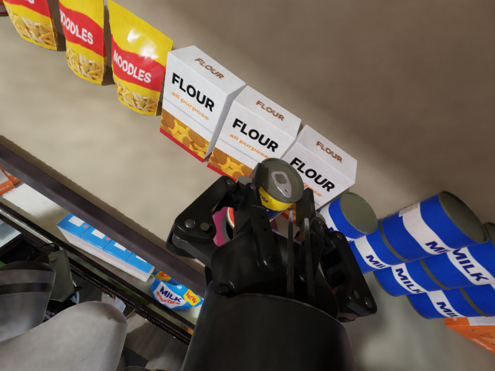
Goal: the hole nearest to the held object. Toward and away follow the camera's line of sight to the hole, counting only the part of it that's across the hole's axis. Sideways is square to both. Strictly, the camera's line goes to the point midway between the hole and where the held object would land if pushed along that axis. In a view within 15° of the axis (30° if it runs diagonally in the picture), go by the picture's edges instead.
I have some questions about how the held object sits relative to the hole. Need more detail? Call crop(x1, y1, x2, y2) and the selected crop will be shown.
crop(170, 140, 310, 280)
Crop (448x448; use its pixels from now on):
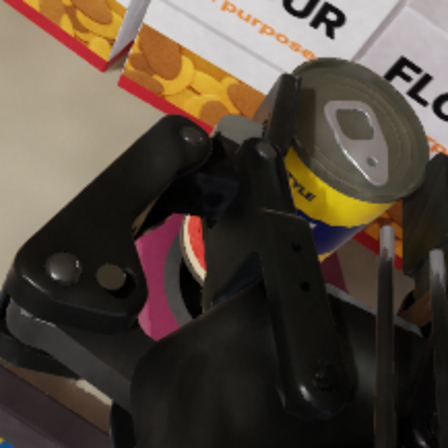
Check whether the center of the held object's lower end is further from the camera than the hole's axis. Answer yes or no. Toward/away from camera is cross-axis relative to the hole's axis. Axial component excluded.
Yes
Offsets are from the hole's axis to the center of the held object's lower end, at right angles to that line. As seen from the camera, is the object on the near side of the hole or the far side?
far
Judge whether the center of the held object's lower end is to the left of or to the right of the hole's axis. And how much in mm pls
11.6 mm left
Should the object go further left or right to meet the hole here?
right
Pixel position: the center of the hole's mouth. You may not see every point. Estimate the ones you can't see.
[241, 284]
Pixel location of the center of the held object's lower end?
[240, 245]
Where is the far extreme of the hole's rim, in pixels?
[277, 246]
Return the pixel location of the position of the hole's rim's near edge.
[199, 327]
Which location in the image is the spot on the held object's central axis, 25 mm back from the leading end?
[266, 218]
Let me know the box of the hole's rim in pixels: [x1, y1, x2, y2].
[178, 225, 299, 348]
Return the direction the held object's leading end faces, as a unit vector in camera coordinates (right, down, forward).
[-0.41, 0.53, 0.74]
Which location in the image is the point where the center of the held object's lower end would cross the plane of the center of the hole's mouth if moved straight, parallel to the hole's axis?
[233, 252]
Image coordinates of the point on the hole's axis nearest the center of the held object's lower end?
[247, 277]
